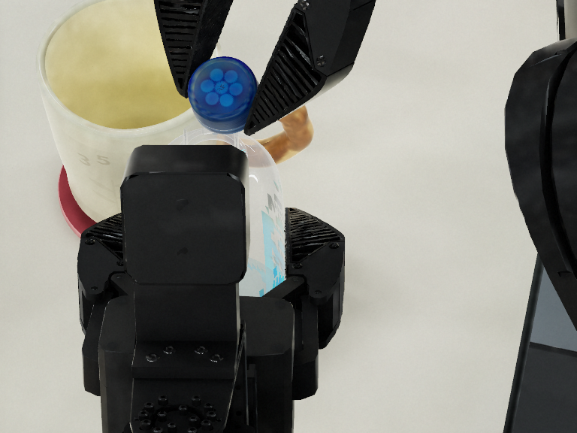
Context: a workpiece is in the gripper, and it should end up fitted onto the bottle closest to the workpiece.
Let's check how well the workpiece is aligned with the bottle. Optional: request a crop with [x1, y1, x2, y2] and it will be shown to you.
[130, 30, 300, 200]
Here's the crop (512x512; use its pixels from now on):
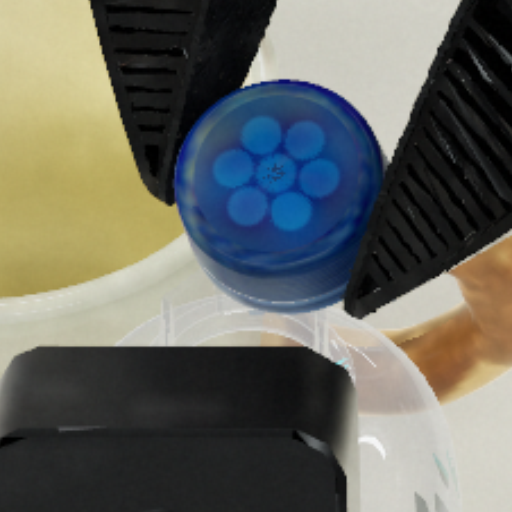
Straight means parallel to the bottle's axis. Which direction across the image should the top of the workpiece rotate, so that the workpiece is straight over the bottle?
Right
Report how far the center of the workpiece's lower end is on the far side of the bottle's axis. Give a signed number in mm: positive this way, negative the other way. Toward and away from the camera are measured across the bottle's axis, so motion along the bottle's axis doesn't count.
9.8
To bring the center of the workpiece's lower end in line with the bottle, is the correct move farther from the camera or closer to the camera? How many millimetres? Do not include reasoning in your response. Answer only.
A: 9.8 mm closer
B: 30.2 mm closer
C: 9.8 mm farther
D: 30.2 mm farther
A
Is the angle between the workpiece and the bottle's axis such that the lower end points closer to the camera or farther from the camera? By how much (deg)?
farther, 15°
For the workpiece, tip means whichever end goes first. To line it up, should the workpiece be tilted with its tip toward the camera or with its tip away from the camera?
Tilt it 15° with its tip toward the camera.
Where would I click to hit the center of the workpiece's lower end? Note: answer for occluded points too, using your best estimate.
(294, 214)
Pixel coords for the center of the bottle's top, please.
(241, 326)
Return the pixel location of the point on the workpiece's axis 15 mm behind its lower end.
(277, 177)
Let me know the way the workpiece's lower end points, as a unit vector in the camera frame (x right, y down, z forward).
[0.13, 0.31, 0.94]
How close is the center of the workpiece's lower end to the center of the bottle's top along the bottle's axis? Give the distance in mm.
13.0 mm
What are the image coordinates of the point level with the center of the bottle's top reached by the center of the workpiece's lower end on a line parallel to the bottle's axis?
(297, 267)
